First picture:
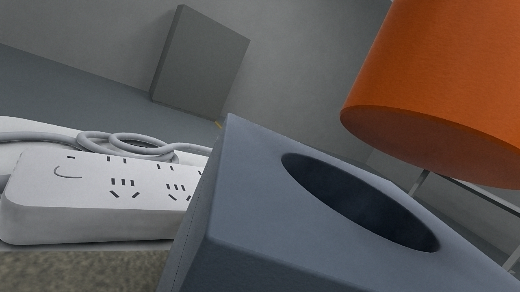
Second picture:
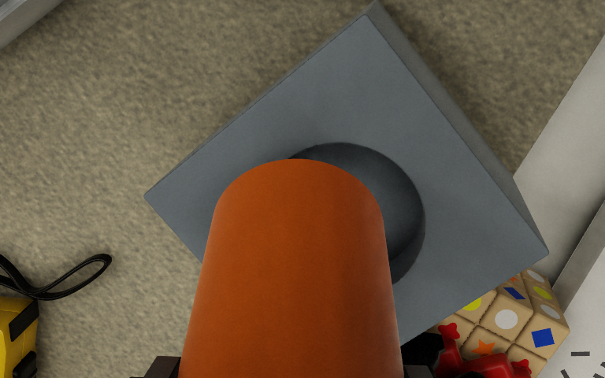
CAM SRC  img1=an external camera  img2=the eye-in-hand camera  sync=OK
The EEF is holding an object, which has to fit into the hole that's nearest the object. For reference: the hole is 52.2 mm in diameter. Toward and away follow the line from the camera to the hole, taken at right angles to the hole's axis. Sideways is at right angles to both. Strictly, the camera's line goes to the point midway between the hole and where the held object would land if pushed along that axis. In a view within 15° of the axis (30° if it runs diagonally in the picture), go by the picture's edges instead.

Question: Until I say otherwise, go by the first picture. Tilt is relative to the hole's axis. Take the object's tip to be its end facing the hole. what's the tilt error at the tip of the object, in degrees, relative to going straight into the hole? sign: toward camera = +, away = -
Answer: +15°

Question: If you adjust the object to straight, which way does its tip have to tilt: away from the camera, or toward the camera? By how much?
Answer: Away from the camera, 15 degrees

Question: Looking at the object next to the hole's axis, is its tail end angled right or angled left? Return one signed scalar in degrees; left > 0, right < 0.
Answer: 6

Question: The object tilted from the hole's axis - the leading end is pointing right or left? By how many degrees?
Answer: Right, 6 deg

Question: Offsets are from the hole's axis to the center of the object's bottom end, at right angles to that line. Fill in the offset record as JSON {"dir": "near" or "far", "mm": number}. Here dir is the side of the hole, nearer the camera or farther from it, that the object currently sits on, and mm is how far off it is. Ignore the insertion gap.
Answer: {"dir": "near", "mm": 6.3}

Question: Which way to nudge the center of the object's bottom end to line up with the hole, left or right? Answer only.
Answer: Left

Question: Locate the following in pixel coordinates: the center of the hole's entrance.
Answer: (354, 192)

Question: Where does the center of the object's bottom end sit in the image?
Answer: (423, 150)

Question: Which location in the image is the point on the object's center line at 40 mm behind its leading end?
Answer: (483, 20)

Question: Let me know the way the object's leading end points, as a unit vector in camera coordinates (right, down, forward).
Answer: [-0.44, 0.90, -0.04]

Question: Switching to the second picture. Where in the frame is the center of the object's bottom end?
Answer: (297, 230)

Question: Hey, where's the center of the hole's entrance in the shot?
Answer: (339, 224)

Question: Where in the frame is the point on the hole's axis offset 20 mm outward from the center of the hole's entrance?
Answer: (333, 249)

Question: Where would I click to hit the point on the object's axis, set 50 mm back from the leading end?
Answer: (292, 366)

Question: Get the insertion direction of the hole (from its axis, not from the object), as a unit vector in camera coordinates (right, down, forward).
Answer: [0.14, -0.32, 0.94]

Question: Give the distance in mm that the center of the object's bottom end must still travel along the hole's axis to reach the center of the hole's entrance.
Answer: 21.3 mm

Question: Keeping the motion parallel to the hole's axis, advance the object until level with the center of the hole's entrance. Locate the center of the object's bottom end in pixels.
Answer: (307, 205)

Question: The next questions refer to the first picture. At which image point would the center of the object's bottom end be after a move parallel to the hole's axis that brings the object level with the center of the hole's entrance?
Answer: (382, 214)
